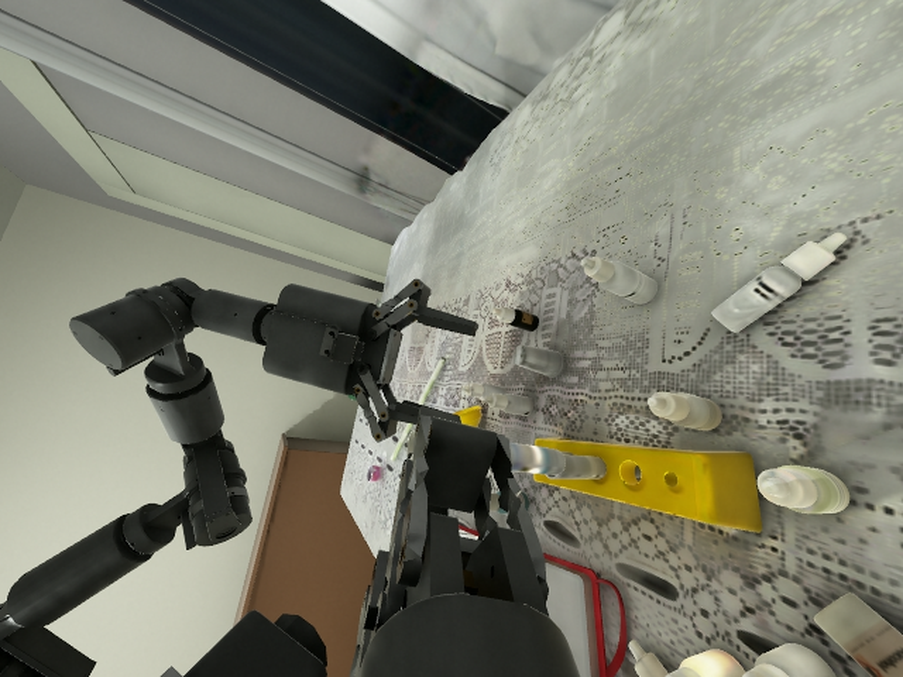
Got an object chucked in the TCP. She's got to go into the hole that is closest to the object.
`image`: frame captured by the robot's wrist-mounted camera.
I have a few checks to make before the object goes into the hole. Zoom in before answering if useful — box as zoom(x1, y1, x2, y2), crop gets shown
zoom(480, 350, 680, 550)
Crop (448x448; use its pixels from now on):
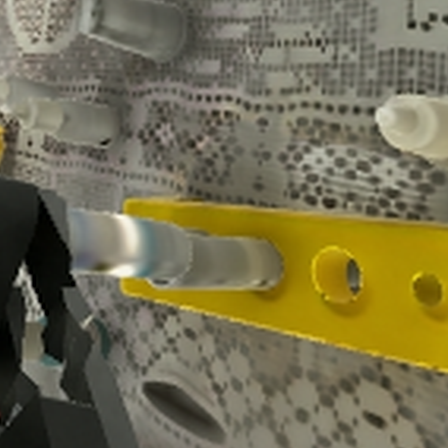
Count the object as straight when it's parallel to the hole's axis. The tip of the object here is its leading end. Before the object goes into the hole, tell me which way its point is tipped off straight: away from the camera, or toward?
Toward
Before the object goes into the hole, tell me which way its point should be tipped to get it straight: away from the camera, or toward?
Away
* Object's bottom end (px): (180, 252)
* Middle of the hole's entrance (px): (336, 275)
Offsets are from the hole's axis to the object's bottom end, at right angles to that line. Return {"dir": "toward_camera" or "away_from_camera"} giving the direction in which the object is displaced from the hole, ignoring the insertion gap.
{"dir": "away_from_camera"}
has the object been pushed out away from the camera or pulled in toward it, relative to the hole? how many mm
pushed out away from the camera, 3.0 mm
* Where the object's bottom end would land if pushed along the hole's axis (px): (326, 265)
